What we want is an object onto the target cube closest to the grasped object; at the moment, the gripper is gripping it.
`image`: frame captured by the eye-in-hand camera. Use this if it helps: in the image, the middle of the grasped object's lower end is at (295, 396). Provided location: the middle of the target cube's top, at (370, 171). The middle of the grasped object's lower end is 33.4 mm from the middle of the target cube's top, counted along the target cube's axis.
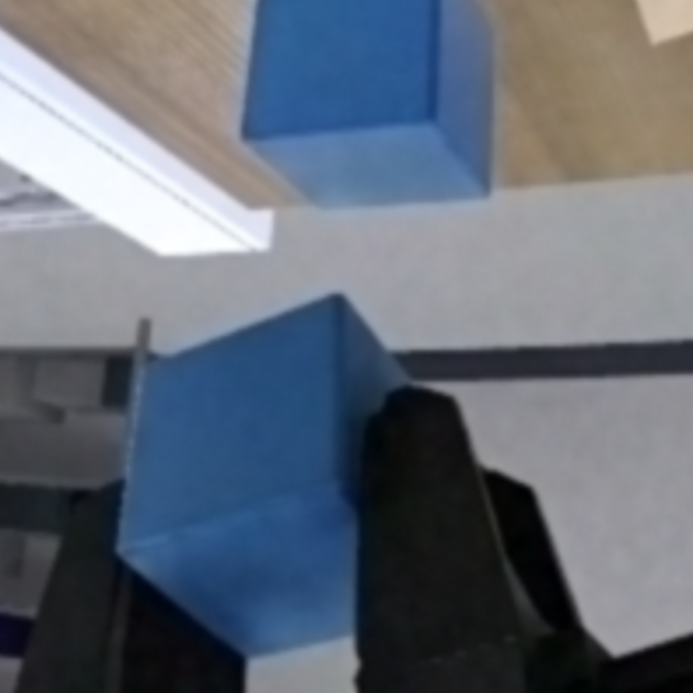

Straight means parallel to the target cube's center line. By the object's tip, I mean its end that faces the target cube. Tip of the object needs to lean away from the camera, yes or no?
No
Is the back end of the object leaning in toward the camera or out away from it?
toward
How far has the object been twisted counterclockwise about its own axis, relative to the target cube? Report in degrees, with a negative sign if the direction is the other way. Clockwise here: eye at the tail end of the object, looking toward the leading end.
7
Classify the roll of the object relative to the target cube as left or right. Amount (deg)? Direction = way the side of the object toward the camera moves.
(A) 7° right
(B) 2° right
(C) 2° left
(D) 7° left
D
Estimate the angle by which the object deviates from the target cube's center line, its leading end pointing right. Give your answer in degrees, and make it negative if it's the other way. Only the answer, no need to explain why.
-4
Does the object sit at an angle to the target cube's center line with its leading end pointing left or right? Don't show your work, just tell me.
Left
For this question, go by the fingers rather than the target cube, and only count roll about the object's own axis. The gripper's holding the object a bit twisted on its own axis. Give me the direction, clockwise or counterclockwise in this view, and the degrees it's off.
Clockwise, 3°
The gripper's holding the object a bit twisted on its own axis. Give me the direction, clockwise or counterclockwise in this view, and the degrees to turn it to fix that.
Counterclockwise, 3°
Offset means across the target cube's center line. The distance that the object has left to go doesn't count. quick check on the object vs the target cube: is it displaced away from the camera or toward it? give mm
toward the camera, 3.5 mm
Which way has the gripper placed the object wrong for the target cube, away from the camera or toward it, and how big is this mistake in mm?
Toward the camera, 3.5 mm.
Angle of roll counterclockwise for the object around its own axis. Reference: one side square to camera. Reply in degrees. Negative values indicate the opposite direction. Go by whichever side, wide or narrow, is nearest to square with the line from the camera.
30
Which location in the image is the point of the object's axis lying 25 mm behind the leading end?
(292, 559)
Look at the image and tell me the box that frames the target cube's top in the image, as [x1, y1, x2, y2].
[235, 121, 494, 212]
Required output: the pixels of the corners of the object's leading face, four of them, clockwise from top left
(135, 364), (343, 285), (447, 425), (256, 487)
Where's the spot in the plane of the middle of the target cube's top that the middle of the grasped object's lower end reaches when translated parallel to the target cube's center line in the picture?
(317, 158)
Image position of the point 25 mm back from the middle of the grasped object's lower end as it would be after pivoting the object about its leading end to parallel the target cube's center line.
(275, 588)
